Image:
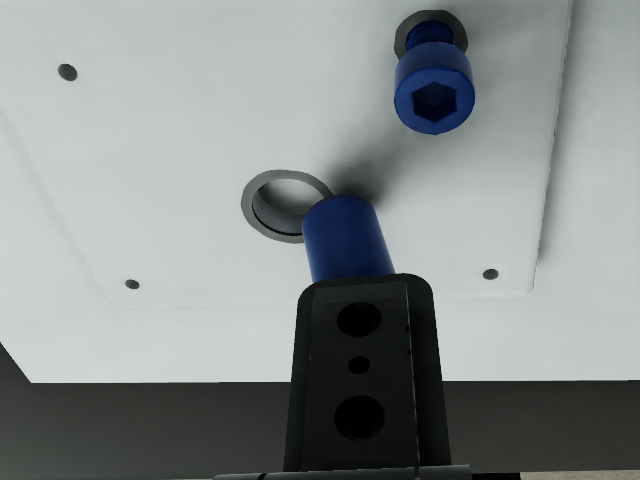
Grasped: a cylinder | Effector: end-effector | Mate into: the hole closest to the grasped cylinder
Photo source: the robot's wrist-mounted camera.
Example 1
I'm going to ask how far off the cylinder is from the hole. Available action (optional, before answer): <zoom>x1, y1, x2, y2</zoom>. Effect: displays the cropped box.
<zoom>180, 150, 500, 470</zoom>
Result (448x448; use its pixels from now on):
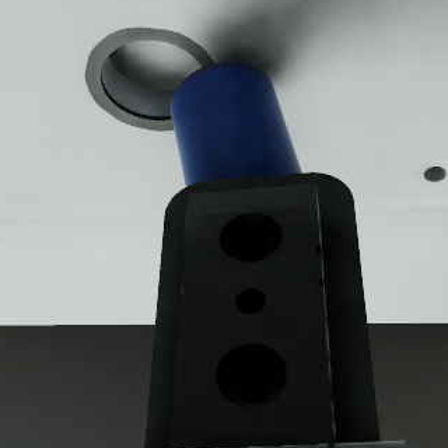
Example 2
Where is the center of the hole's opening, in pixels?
[153, 82]
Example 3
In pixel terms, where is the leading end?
[222, 101]
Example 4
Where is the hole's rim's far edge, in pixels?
[150, 120]
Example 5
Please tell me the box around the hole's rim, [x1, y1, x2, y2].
[100, 40, 206, 120]
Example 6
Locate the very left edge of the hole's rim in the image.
[99, 75]
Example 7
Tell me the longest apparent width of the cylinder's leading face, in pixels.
106
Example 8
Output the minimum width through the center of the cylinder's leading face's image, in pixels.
79
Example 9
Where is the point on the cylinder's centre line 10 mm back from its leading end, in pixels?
[234, 145]
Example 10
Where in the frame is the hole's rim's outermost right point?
[207, 88]
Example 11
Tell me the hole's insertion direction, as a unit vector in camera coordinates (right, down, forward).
[0.08, -0.70, 0.71]
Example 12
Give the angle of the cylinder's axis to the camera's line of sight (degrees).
42
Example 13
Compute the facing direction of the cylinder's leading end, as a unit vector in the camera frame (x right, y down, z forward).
[-0.15, -0.66, 0.73]
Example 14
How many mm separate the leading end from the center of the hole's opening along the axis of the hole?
5.7 mm
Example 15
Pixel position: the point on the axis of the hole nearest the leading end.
[149, 106]
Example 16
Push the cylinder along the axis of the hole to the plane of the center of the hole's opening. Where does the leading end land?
[224, 76]
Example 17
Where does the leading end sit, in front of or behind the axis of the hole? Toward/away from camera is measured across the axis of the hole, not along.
in front
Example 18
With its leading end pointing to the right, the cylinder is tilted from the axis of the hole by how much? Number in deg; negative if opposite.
-13
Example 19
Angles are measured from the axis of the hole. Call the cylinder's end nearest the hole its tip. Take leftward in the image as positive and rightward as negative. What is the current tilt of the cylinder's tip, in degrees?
13°
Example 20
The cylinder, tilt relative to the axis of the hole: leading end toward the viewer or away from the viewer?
away
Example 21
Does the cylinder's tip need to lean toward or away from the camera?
It needs to lean toward the camera.
